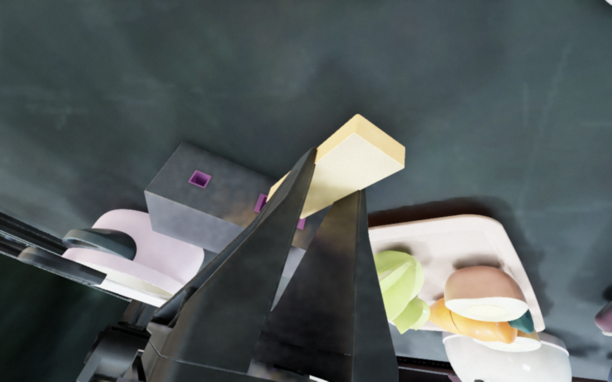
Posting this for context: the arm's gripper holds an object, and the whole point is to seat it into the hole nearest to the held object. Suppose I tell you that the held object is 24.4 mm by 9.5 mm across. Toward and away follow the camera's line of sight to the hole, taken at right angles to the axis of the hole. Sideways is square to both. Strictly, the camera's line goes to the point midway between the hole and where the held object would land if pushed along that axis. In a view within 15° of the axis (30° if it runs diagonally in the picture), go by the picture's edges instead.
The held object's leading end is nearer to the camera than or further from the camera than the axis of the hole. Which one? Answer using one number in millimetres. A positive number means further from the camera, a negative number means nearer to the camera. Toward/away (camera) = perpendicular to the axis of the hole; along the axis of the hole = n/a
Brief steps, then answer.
Leading end at [286, 203], hole at [281, 211]
Gap along the axis ≈ 9.0 mm
Pushed straight in, it lands at [281, 210]
Its miss has a component of 0.5 px further from the camera
Scale that way ≈ 1.37 px/mm
Offset = 0.5 / 1.37 = 0.4 mm
Answer: 0.4
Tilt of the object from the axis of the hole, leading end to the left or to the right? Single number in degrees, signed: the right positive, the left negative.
-12
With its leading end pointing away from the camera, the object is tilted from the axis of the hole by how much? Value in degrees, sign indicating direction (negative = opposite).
5
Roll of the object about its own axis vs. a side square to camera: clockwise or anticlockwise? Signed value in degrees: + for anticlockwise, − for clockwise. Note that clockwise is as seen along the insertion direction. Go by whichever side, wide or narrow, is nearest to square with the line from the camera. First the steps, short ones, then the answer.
Across its leading end, its midline runs from [268, 194] to [303, 212]
Square to the camera, that would run from [274, 186] to [297, 221]
So it's rolled about 35° anticlockwise
Answer: 35
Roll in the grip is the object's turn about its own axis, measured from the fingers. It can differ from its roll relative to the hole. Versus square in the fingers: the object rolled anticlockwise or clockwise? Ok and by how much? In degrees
0°
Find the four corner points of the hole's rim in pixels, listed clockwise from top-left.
[264, 196], [302, 211], [298, 226], [259, 210]
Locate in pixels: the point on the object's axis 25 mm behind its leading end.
[308, 189]
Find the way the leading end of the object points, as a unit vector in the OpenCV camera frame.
[-0.51, 0.34, 0.79]
